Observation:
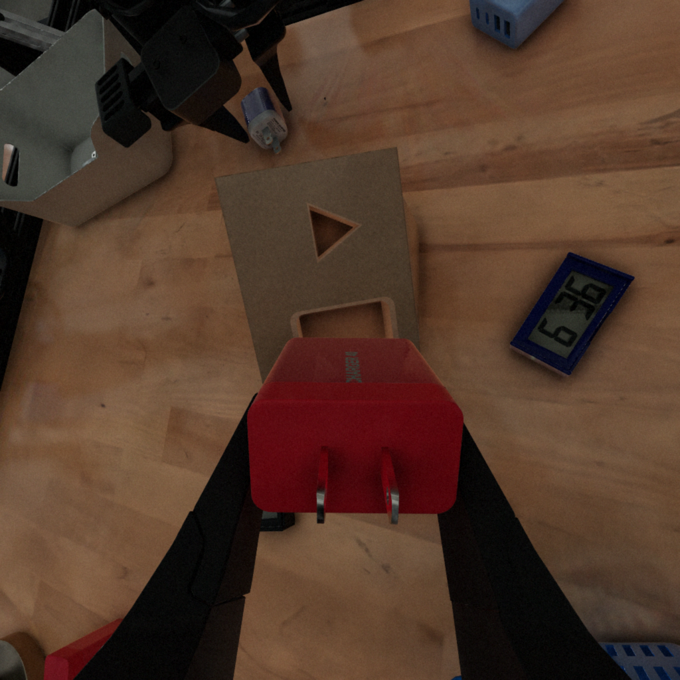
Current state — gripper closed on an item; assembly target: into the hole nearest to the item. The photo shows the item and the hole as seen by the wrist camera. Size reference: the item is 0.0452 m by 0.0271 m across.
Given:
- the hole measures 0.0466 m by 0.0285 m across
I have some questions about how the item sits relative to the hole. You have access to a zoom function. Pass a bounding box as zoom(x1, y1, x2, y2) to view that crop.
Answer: zoom(120, 260, 520, 660)
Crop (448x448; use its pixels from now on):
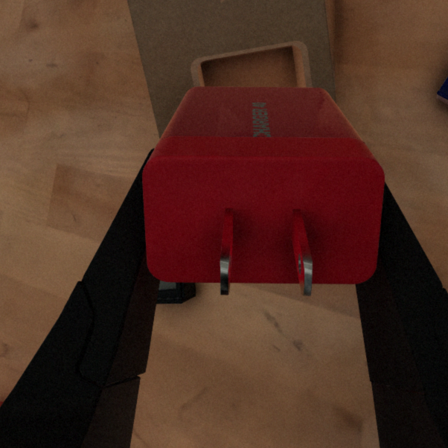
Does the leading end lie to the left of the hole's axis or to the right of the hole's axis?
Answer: left
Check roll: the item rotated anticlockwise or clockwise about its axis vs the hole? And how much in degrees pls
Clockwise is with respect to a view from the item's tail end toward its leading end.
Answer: clockwise, 10°
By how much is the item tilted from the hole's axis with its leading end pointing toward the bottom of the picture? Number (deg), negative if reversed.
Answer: 1
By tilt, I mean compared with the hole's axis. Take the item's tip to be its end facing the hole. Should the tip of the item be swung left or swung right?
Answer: It should be swung left.
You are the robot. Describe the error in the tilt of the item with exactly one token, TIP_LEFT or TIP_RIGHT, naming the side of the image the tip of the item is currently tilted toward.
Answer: TIP_RIGHT
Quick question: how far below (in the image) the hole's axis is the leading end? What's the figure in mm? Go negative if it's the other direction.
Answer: -0.2
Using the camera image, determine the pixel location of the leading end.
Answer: (256, 127)
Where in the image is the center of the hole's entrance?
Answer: (253, 84)
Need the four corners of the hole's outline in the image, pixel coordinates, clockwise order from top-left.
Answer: (195, 62), (300, 43), (308, 105), (207, 123)
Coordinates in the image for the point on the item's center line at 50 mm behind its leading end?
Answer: (261, 209)
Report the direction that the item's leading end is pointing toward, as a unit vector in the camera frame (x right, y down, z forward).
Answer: [0.00, -0.24, 0.97]
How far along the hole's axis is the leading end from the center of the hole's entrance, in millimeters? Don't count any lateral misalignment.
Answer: Can't tell exactly from nearly end-on: probably 42 to 62 mm. A look from the side would settle it.
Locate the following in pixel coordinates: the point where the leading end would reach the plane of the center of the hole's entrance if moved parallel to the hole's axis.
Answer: (245, 83)
